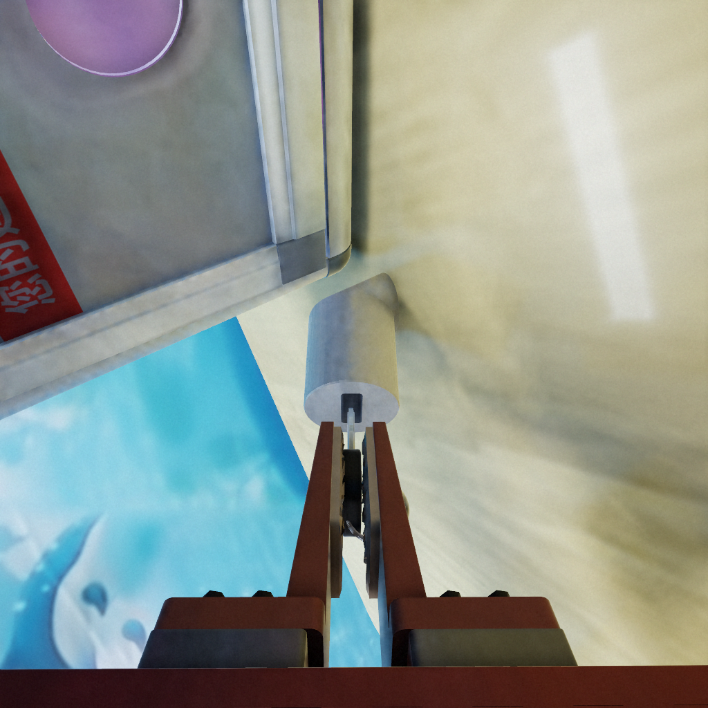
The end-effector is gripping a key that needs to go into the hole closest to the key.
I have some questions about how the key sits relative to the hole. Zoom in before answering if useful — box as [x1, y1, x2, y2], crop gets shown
[190, 290, 480, 580]
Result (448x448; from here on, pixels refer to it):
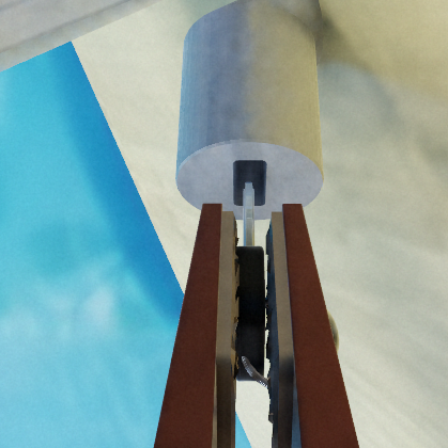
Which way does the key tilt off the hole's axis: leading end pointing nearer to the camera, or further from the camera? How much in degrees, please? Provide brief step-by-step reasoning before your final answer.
If it were straight, the key would be seen about 58° from end-on
It's seen about 39° from end-on
Its back end leans 58 - 39 = 19° nearer to the camera, so its leading end points further from the camera
Answer: further, 19°
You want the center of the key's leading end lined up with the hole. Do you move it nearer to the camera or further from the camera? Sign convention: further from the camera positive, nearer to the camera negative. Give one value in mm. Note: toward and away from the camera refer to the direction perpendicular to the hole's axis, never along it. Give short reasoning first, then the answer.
Leading end at (248, 183), hole at (249, 183)
Gap along the axis ≈ 0.3 mm
Pushed straight in, it lands at (248, 182)
Its miss has a component of 1.6 px nearer to the camera
Scale that way ≈ 2.61 px/mm
Offset = 1.6 / 2.61 = 0.6 mm
Answer: 0.6
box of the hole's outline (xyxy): [232, 160, 267, 205]
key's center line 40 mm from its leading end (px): (249, 334)
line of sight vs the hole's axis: 58°
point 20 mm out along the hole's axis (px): (249, 272)
